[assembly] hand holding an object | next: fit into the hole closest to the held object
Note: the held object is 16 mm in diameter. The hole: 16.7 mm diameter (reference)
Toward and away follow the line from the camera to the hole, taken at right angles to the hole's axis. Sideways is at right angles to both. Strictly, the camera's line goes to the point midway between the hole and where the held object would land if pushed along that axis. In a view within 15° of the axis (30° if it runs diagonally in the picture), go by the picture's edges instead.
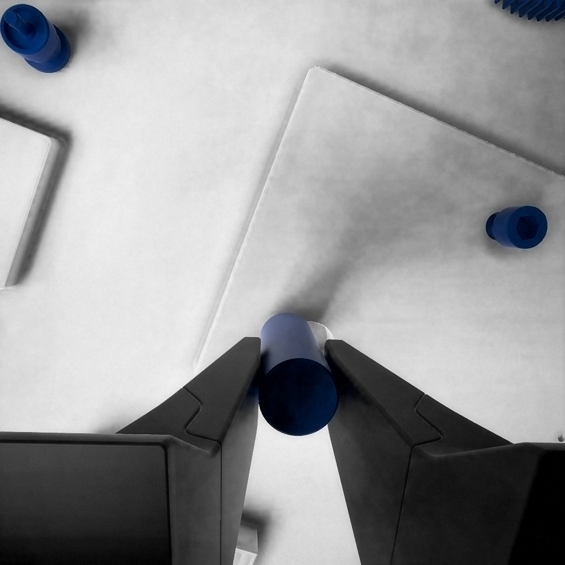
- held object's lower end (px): (286, 338)
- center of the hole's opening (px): (308, 347)
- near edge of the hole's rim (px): (298, 323)
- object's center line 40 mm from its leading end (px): (295, 382)
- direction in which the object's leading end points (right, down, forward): [-0.04, -0.12, 0.99]
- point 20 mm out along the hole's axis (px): (319, 367)
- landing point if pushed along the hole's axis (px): (284, 332)

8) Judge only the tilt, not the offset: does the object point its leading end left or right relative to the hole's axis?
right

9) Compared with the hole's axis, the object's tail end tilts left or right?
left

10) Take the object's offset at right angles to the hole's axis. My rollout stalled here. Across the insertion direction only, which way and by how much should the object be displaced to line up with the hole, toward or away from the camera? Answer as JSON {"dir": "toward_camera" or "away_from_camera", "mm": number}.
{"dir": "away_from_camera", "mm": 7.6}

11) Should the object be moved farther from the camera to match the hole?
Yes

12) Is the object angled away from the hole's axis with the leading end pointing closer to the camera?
no

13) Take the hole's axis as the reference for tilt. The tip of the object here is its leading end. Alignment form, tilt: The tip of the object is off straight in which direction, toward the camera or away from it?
The tip is off straight by 2° away from the camera.

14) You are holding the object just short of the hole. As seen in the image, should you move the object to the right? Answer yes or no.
Yes

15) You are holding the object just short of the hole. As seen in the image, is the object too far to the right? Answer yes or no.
No
